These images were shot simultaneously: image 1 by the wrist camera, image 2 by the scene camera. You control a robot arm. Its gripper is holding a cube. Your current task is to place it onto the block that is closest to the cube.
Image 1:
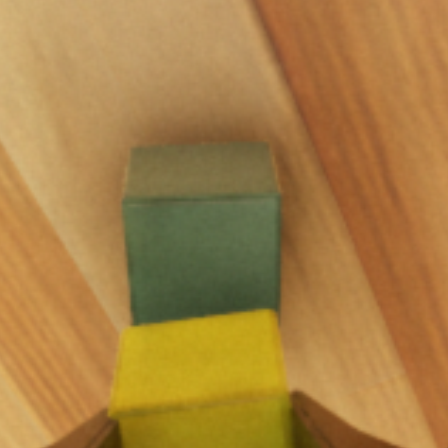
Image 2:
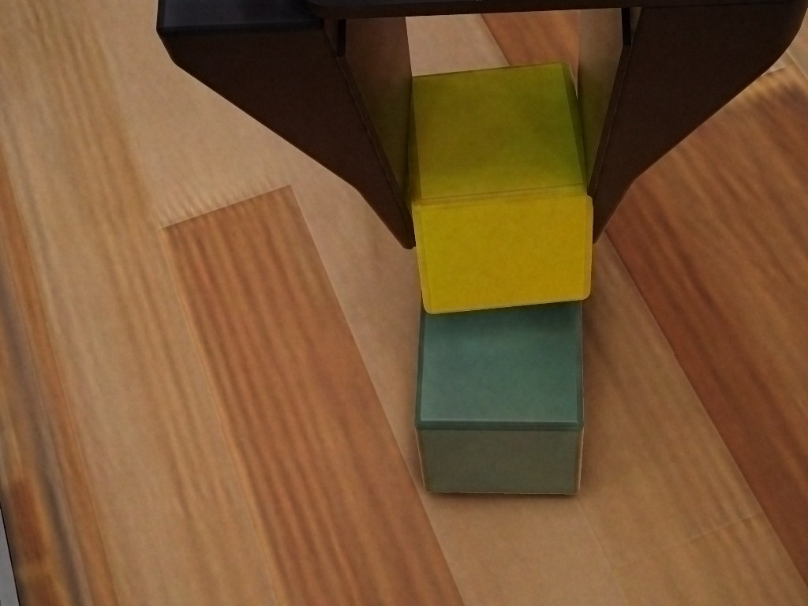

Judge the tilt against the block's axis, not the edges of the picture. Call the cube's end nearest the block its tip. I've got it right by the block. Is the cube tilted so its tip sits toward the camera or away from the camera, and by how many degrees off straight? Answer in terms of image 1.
Tip away from the camera, 4°
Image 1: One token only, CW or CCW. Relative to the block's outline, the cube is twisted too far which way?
CCW
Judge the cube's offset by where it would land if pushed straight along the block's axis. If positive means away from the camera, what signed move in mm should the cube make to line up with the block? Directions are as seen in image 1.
-1.6 mm
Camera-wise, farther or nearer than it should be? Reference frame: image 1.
Farther
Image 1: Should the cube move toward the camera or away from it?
toward
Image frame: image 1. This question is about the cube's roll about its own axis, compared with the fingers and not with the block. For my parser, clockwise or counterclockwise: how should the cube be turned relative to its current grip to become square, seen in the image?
clockwise
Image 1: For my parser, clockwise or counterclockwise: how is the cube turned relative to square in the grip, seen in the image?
counterclockwise
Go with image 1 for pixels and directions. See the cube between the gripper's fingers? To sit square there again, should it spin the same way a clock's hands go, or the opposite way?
It should spin the same way as a clock's hands, by 5°.
